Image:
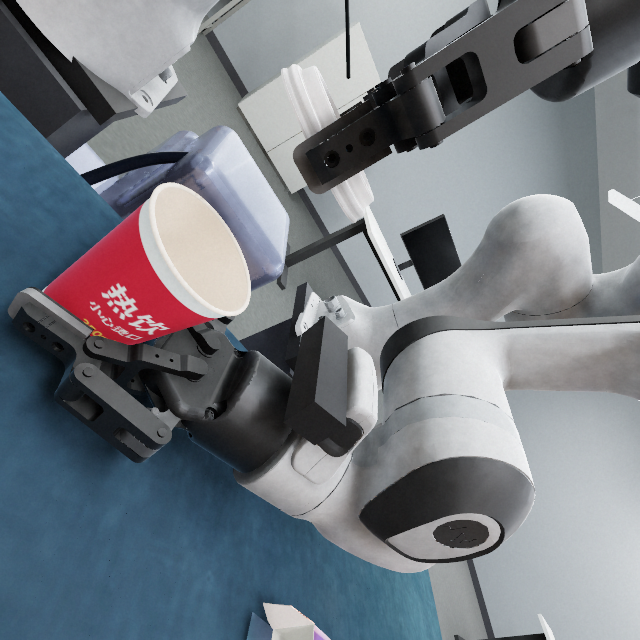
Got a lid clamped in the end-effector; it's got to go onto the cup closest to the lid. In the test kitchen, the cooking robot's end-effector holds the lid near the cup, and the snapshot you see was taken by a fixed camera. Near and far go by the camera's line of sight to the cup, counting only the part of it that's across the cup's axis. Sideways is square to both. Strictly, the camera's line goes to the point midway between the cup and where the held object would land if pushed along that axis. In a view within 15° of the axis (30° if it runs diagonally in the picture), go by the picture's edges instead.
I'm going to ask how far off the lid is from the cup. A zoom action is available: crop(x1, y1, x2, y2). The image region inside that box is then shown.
crop(80, 30, 470, 420)
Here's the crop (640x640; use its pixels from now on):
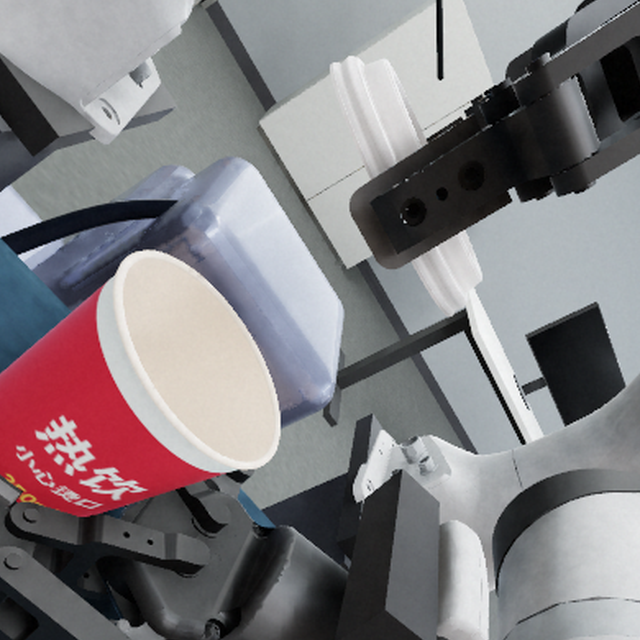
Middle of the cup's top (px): (212, 359)
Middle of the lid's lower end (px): (397, 199)
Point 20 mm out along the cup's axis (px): (260, 334)
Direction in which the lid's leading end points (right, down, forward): [-0.88, 0.37, 0.29]

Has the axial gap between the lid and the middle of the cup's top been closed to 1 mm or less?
No
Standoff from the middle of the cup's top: 76.3 mm
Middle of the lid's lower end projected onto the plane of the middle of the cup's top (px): (213, 305)

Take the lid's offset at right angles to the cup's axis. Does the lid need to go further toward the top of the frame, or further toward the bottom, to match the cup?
Further toward the bottom

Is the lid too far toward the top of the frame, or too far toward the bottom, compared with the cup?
Too far toward the top

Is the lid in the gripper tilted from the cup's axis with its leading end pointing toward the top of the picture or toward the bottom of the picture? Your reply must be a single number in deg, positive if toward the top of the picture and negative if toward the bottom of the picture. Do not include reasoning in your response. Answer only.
+0.2

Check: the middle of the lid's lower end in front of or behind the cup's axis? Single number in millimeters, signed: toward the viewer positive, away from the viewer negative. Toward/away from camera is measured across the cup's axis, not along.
-23.6

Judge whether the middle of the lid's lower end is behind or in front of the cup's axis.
Behind
